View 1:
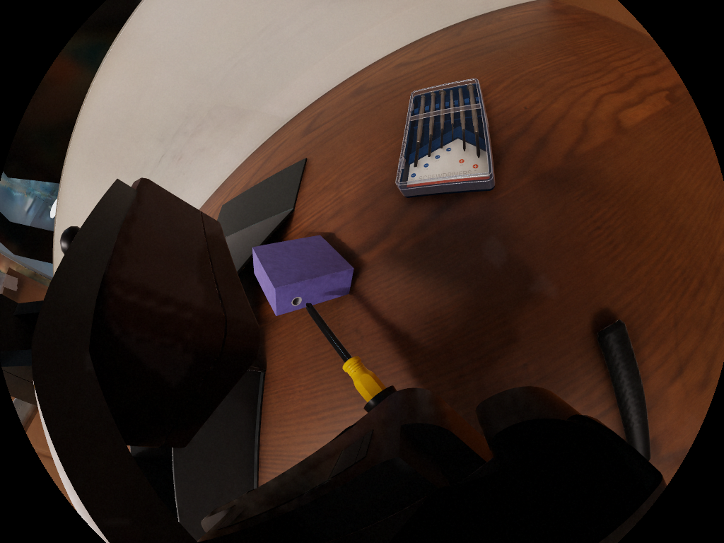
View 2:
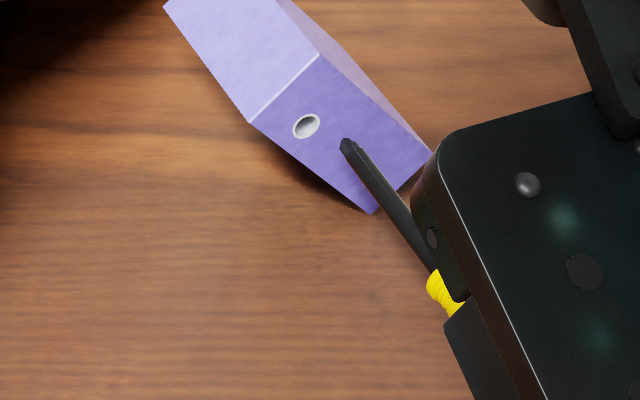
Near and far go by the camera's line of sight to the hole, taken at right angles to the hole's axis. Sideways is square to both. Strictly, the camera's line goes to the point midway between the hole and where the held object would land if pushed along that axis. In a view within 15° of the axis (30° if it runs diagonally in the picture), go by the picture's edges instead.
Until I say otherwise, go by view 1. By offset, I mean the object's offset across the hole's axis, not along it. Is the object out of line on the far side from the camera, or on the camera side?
On the camera side, 3.0 mm.
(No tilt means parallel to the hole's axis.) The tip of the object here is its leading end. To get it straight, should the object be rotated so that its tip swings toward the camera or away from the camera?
Away from the camera
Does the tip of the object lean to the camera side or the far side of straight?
It leans to the camera side, by 2°.
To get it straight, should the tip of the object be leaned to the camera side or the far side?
Lean it 2° to the far side.
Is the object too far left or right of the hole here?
right
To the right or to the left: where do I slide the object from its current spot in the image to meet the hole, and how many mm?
To the left, 4.4 mm
